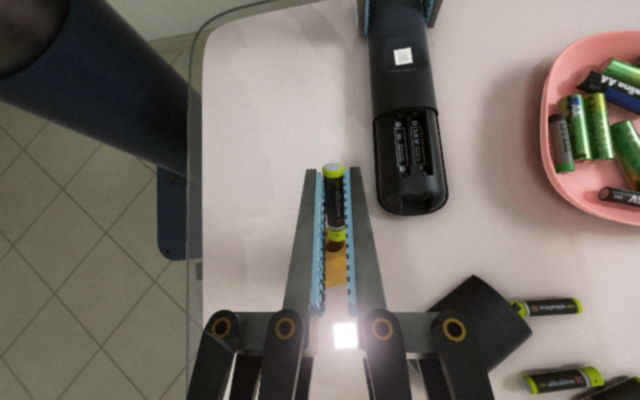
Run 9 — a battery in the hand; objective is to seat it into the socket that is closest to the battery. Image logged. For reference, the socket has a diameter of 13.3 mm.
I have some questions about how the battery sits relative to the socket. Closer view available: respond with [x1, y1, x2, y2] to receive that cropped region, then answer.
[270, 160, 380, 270]
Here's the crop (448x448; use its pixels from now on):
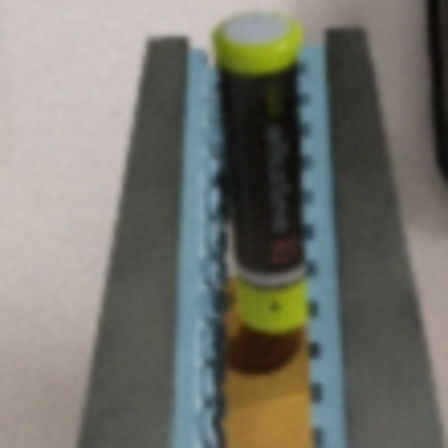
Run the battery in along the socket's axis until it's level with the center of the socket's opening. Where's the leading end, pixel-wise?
[277, 335]
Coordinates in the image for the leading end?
[275, 314]
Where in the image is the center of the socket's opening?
[255, 336]
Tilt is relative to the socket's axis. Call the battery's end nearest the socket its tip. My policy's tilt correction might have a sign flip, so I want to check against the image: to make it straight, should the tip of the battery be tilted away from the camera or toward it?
The tip should be tilted away from the camera.
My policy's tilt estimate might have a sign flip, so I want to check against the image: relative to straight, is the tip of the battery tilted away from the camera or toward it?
The tip is tilted toward the camera.
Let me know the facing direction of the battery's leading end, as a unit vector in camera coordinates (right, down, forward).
[0.09, 0.83, 0.56]
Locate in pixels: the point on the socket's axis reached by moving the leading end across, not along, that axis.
[253, 316]
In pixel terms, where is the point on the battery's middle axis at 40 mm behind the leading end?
[258, 60]
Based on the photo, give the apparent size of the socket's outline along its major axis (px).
94 px
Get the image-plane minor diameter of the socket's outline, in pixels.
76 px
